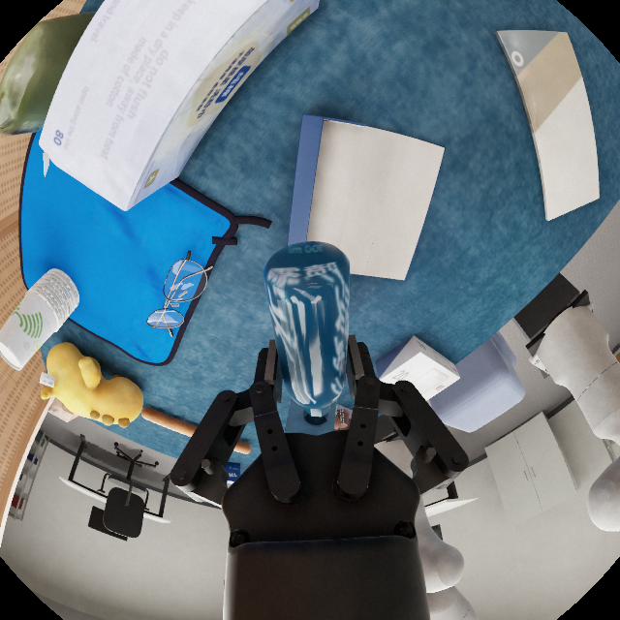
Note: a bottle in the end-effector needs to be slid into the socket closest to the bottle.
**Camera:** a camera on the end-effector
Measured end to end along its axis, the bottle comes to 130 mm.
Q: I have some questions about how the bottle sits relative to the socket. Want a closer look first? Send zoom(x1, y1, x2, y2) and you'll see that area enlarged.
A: zoom(230, 330, 380, 480)
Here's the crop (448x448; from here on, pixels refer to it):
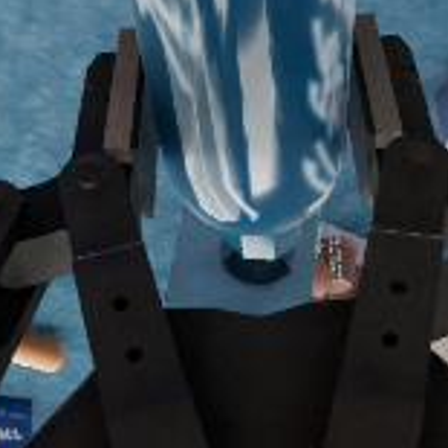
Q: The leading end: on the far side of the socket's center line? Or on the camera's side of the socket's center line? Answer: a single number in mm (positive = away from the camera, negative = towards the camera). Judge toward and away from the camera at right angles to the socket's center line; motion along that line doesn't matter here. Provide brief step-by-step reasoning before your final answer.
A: Leading end at (263, 226), socket at (258, 250)
Gap along the axis ≈ 19.0 mm
Pushed straight in, it lands at (258, 260)
Its miss has a component of 10.3 px towards the camera
Scale that way ≈ 2.99 px/mm
Offset = 10.3 / 2.99 = 3.4 mm
Final answer: -3.4
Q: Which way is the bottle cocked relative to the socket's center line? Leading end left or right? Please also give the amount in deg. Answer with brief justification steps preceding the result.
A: Leading end at (263, 226)
50 mm back along its center line: (254, 110)
If it were straight, that would be at (278, 106)
The difference has a component of 23.7 px left
At about 4.56 px/mm, that's 23.7 / 4.56 = 5.2 mm
Its rear end leans asin(5.2 / 50) = 6° that way, so its leading end points right
Final answer: right, 6°
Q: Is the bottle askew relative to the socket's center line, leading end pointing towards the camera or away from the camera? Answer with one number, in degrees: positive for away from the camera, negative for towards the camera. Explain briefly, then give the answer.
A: Leading end at (263, 226)
50 mm back along its center line: (254, 110)
If it were straight, that would be at (278, 106)
The difference has a component of 5.7 px towards the camera
At about 3.49 px/mm, that's 5.7 / 3.49 = 1.6 mm
Its rear end leans asin(1.6 / 50) = 2° that way, so its leading end points away from the camera
Final answer: 2
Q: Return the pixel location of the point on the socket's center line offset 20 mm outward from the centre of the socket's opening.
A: (263, 213)
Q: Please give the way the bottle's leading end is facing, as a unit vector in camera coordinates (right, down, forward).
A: [0.06, 0.77, 0.63]
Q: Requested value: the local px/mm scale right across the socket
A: 3.5
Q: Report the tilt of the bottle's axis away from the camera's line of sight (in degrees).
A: 31°
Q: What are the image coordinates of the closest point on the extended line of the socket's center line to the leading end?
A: (263, 215)
